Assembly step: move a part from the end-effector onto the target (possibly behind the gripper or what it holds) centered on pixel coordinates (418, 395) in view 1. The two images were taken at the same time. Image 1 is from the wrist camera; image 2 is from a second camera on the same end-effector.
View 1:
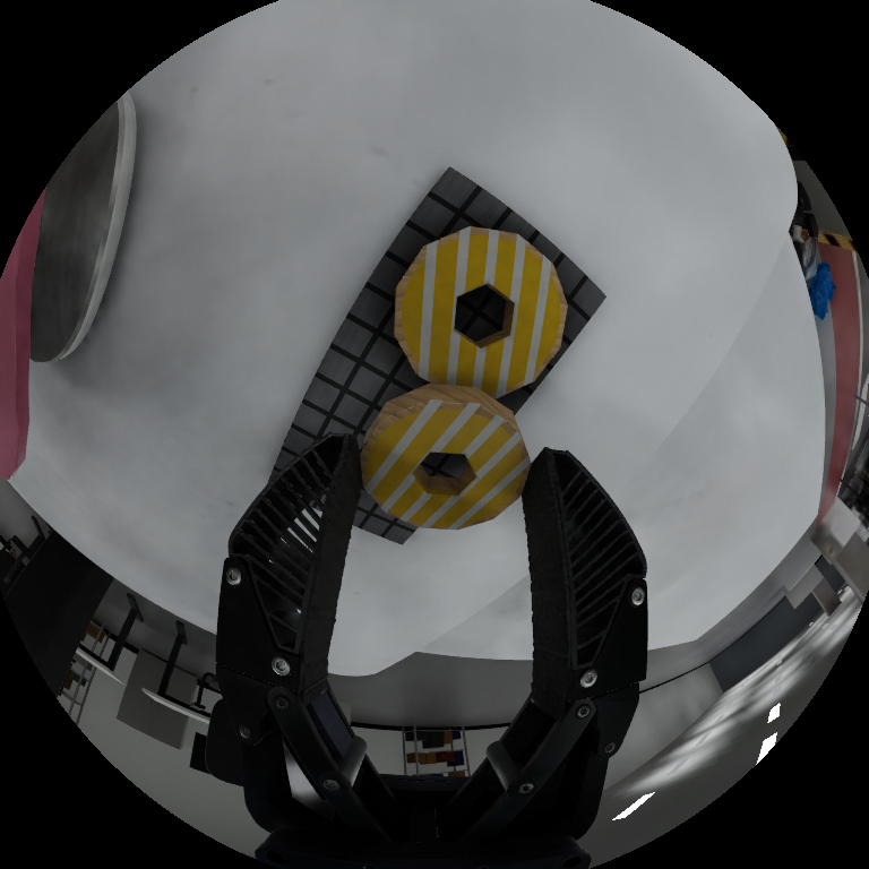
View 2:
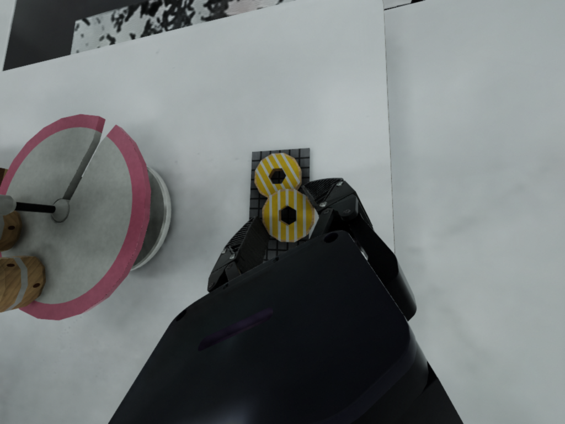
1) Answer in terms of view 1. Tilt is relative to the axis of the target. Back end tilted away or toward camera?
away

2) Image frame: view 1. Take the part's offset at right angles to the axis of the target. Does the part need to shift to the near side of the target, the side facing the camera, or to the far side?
near

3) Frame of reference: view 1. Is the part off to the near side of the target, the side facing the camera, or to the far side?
far

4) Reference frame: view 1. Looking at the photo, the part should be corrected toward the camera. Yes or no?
Yes

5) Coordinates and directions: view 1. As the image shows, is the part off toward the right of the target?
Yes

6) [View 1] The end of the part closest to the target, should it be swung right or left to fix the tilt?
It should be swung left.

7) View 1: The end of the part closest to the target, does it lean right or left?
It leans right.
